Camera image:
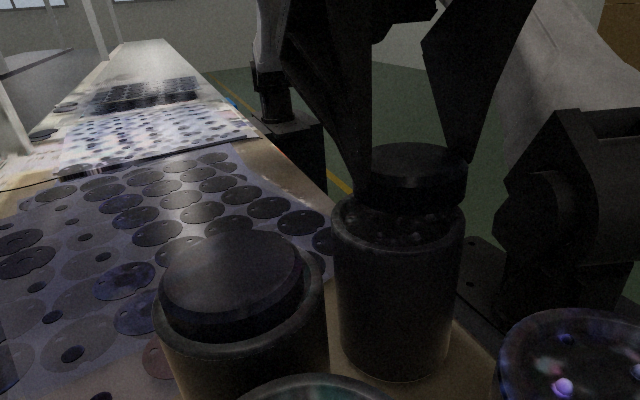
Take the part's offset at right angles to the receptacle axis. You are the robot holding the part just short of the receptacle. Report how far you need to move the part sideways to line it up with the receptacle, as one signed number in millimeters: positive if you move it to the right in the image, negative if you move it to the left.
-6 mm
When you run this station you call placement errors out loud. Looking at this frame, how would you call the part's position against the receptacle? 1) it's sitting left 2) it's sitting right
2
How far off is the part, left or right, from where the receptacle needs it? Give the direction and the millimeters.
6 mm right
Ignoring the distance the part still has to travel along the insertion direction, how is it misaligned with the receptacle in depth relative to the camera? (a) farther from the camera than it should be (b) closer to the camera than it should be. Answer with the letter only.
a
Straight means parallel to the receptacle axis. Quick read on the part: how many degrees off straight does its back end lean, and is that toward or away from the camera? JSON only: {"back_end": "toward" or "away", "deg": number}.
{"back_end": "away", "deg": 2}
